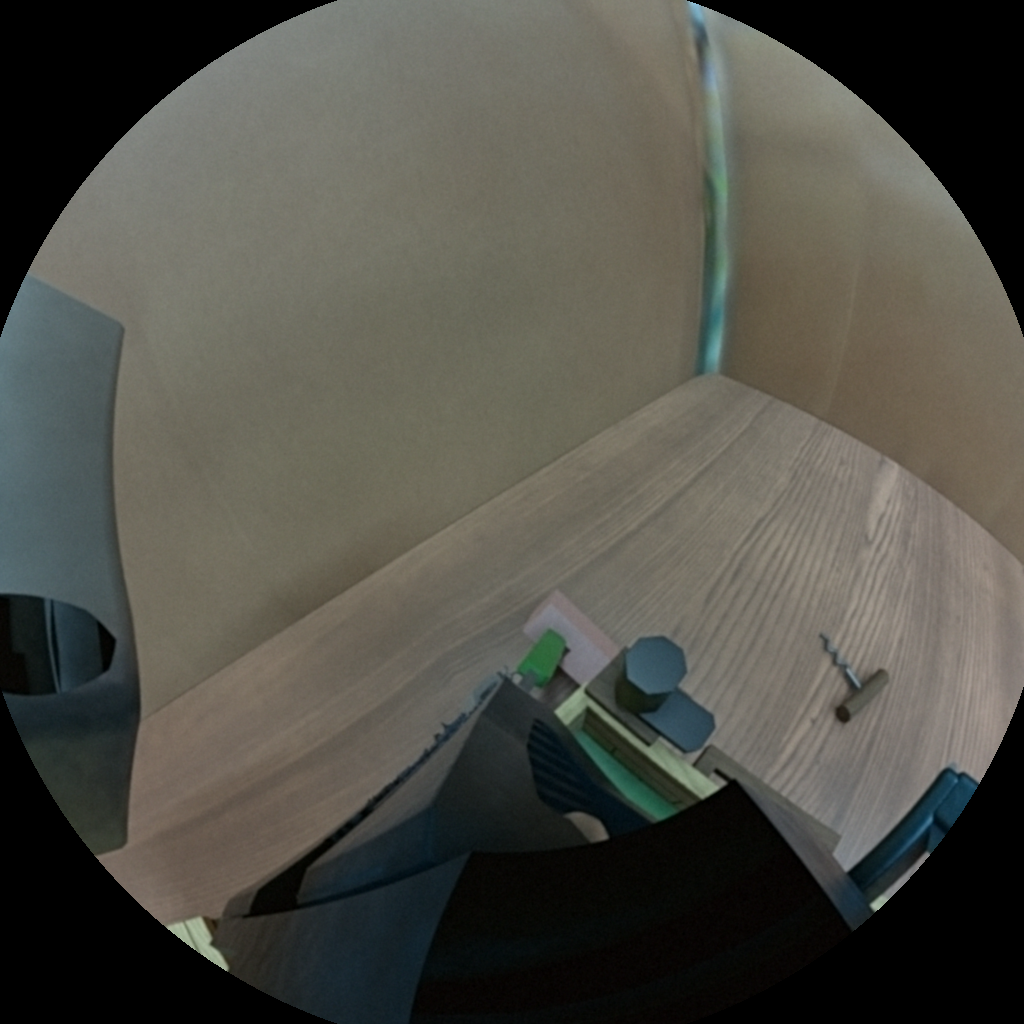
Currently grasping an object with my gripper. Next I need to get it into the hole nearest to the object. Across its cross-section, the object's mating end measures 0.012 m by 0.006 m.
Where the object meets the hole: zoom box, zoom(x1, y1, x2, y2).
zoom(500, 610, 600, 710)
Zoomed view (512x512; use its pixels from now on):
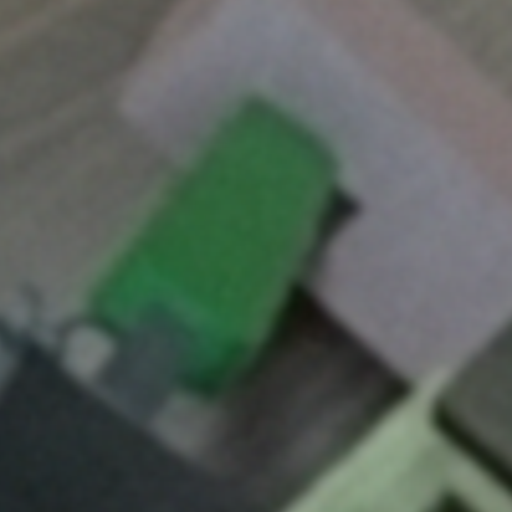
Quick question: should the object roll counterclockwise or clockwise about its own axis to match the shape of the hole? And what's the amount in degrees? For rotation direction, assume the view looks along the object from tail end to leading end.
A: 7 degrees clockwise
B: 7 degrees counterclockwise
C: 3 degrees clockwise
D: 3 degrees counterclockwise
A
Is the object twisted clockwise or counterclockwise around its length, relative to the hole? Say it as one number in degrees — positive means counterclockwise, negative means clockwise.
+7
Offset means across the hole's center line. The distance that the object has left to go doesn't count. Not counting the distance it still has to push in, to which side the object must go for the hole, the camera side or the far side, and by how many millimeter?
To the far side, 5.7 mm.
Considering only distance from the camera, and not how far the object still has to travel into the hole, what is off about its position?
It is too close to the camera
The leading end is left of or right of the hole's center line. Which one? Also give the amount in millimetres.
left, 2.3 mm
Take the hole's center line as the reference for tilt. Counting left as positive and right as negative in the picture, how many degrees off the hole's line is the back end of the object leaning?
4°
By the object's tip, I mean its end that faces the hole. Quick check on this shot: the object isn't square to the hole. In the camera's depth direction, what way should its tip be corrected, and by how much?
Toward the camera, 3°
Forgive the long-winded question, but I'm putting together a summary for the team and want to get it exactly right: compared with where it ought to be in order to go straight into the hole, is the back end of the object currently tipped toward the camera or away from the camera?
Toward
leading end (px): [281, 144]
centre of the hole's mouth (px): [294, 189]
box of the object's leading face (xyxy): [224, 91, 338, 196]
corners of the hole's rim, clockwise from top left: [222, 169], [273, 121], [365, 208], [314, 256]
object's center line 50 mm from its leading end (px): [194, 285]
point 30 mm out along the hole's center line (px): [272, 289]
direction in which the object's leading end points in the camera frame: [0.24, 0.11, 0.96]
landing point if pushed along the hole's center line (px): [284, 134]
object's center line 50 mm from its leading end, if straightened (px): [234, 323]
